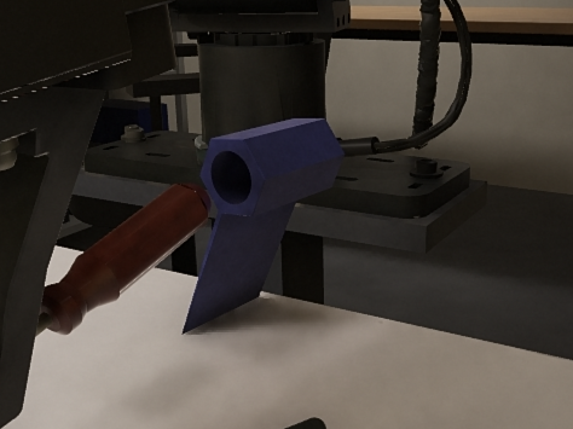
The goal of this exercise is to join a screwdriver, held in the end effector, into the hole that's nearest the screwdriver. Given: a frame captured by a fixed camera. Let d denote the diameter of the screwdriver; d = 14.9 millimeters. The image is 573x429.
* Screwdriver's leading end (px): (199, 196)
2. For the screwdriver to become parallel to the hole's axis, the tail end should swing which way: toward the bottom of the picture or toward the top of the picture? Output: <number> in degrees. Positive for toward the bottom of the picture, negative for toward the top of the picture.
-15.9
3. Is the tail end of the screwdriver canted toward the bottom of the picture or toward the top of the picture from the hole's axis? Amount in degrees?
Down, 15.9°
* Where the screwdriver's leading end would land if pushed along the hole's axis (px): (224, 188)
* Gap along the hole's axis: 10.6 mm
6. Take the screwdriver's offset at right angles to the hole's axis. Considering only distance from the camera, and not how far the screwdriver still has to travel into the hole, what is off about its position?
It is too far from the camera
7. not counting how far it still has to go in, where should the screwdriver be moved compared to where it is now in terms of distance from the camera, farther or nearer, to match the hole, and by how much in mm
nearer, 4.0 mm
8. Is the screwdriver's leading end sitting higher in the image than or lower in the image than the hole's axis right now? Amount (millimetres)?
Lower, 2.6 mm
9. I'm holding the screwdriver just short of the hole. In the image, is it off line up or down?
down
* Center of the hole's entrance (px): (230, 177)
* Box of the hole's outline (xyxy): [210, 150, 251, 204]
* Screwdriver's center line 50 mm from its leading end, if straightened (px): (50, 243)
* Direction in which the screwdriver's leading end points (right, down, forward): [0.49, -0.50, 0.72]
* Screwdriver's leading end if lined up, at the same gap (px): (205, 185)
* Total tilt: 15.9°
